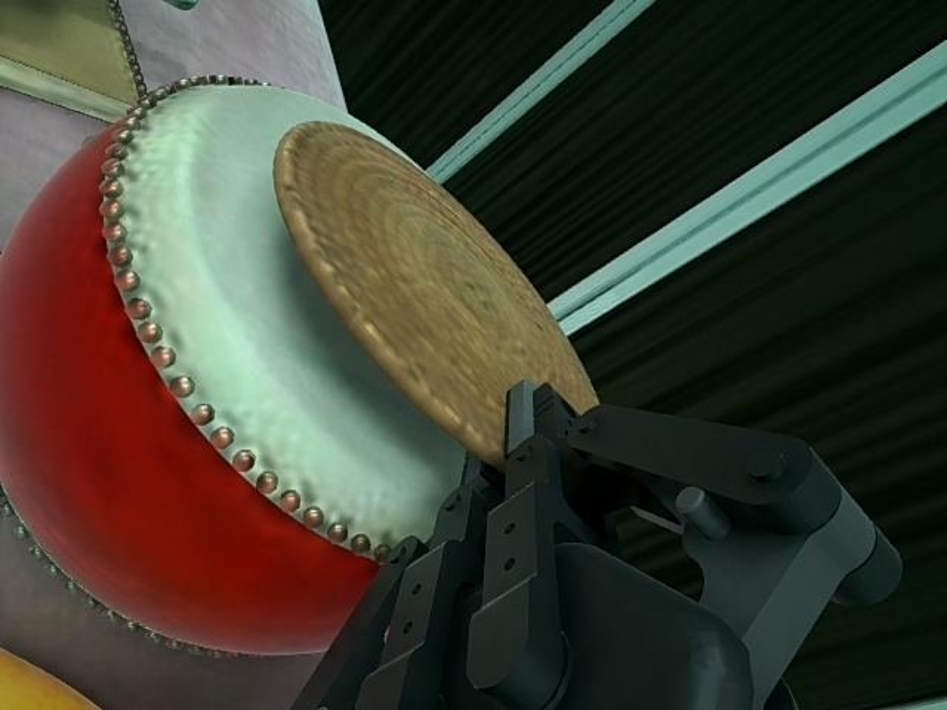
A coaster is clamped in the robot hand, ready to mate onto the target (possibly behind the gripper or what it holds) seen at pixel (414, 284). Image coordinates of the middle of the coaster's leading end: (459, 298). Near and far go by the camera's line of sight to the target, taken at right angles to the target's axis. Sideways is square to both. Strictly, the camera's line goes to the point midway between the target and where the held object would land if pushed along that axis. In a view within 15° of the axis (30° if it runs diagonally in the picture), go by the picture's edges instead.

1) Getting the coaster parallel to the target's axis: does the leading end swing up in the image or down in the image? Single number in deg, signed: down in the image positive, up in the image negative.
-4
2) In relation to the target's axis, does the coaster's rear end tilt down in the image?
no
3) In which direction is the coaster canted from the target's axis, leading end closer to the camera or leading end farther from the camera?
closer
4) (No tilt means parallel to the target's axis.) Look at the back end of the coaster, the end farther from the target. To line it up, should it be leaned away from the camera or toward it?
Toward it
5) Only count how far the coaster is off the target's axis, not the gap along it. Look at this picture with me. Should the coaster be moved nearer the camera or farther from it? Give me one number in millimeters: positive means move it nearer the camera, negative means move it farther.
-20.3 mm
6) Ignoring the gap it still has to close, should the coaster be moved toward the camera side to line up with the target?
No
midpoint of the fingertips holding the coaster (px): (523, 427)
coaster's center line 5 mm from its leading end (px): (469, 289)
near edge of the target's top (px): (270, 382)
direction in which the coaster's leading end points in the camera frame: [-0.73, 0.58, 0.37]
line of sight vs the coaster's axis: 71°
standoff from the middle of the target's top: 22.0 mm
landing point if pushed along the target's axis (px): (416, 330)
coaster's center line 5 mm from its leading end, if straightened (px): (469, 291)
